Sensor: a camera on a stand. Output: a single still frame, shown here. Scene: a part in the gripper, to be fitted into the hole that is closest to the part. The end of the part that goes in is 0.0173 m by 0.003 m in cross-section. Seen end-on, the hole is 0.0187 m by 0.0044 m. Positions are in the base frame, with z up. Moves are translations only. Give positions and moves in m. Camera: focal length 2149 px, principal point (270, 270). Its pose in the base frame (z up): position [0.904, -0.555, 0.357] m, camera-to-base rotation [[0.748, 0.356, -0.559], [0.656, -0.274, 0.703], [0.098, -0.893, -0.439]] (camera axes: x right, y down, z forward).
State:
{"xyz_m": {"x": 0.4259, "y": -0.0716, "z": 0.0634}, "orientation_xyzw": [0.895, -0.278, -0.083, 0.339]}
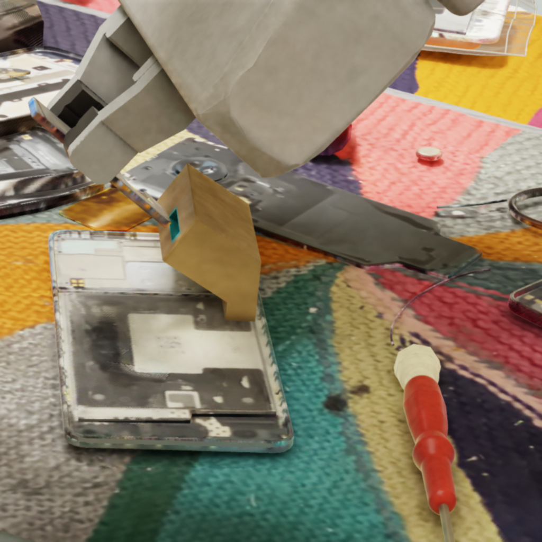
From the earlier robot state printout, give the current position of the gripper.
{"x": 0.4259, "y": -0.0716, "z": 0.0634}

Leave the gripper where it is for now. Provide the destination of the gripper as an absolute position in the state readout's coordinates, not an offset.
{"x": 0.4259, "y": -0.0716, "z": 0.0634}

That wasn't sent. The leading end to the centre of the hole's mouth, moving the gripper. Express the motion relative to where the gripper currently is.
{"x": -0.0012, "y": 0.0052, "z": -0.0037}
